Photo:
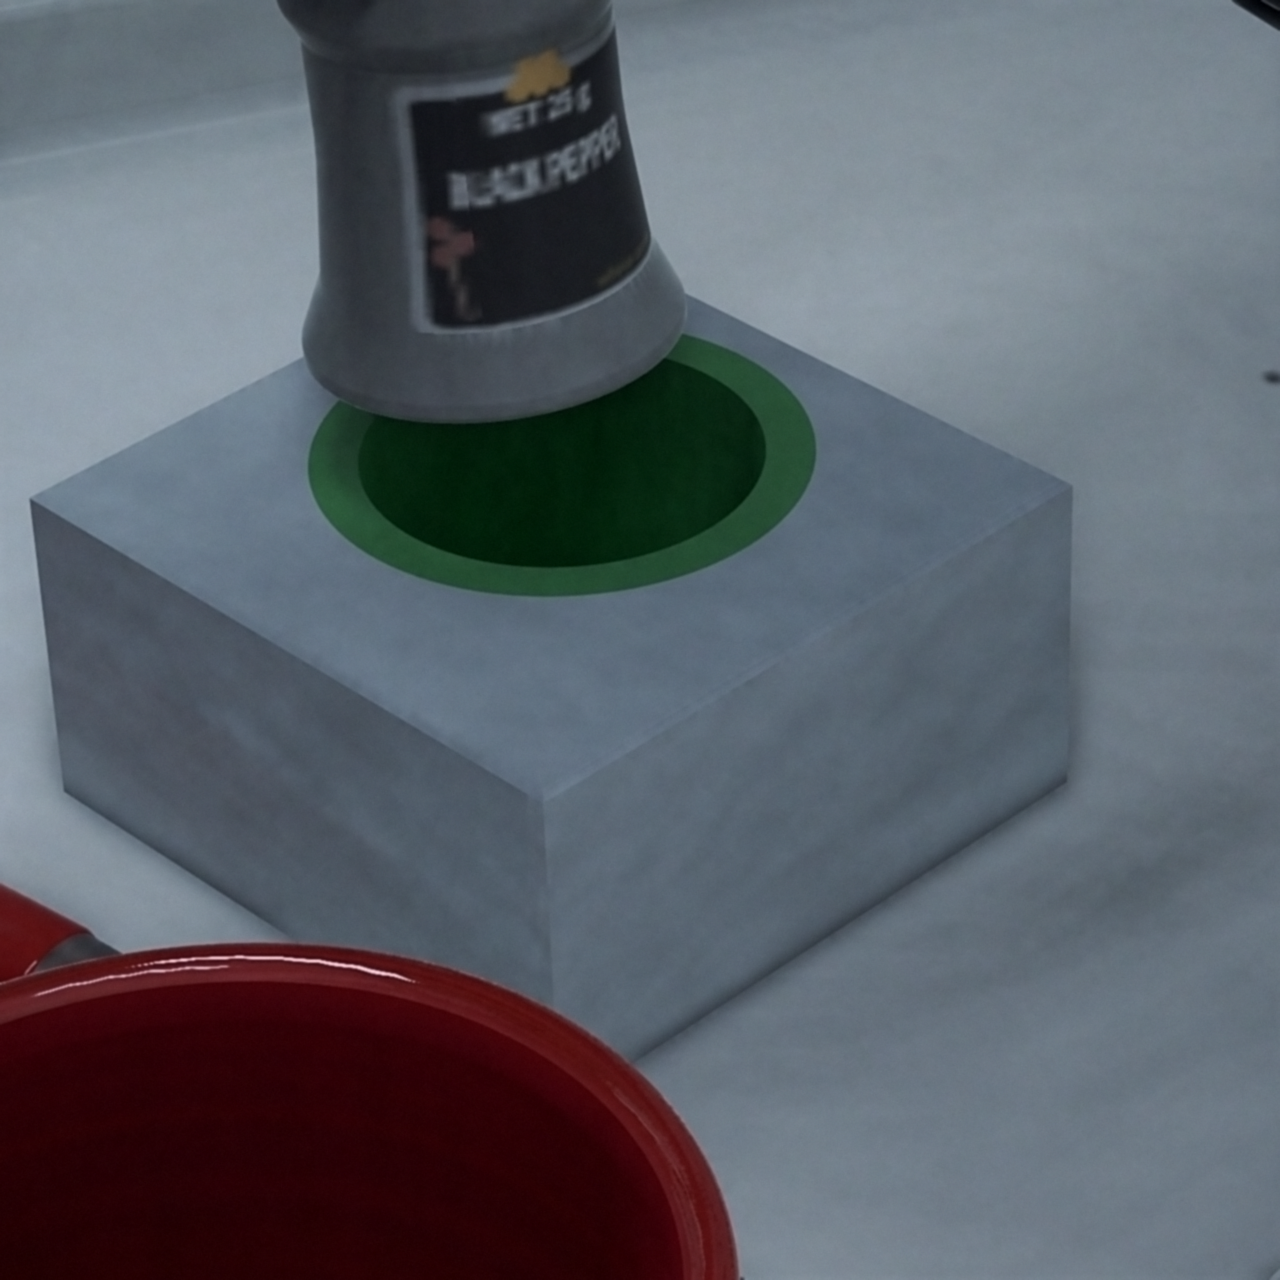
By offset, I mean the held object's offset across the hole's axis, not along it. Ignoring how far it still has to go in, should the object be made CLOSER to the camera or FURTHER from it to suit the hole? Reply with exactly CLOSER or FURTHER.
CLOSER

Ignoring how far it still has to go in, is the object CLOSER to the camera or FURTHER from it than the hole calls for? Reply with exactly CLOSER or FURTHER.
FURTHER

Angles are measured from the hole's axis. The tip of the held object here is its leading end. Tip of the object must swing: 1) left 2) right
1

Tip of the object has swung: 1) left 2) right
2

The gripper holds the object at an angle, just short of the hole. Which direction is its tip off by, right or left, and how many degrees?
Right, 4 degrees

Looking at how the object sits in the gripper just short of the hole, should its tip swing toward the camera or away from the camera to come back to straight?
Its tip should swing 5° away from the camera.

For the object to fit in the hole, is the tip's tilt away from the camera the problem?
No

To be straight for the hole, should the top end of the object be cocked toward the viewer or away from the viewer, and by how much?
Toward the viewer, 5°

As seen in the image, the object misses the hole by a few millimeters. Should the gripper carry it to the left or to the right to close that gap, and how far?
To the right, 6.9 mm

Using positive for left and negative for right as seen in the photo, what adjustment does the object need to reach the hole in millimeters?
-6.9 mm
